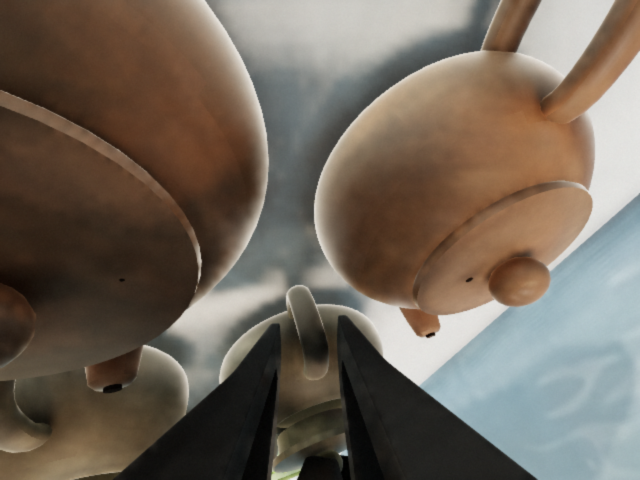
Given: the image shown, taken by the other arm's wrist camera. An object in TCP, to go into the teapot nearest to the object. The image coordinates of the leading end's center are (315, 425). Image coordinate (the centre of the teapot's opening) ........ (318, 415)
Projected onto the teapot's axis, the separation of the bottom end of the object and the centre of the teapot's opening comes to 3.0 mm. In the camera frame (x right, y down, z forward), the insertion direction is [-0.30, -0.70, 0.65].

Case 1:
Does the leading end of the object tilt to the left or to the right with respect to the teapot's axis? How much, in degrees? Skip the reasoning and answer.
0.8 degrees left
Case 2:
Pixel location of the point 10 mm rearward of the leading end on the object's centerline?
(322, 450)
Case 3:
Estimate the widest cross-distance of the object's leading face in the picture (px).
81
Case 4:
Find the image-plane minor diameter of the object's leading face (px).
20
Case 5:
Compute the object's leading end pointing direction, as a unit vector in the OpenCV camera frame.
[-0.32, -0.68, 0.66]
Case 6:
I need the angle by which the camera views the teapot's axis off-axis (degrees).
77.4
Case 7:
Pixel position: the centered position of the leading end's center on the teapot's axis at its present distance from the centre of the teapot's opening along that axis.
(320, 422)
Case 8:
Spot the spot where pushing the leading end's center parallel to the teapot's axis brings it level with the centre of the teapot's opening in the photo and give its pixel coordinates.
(313, 418)
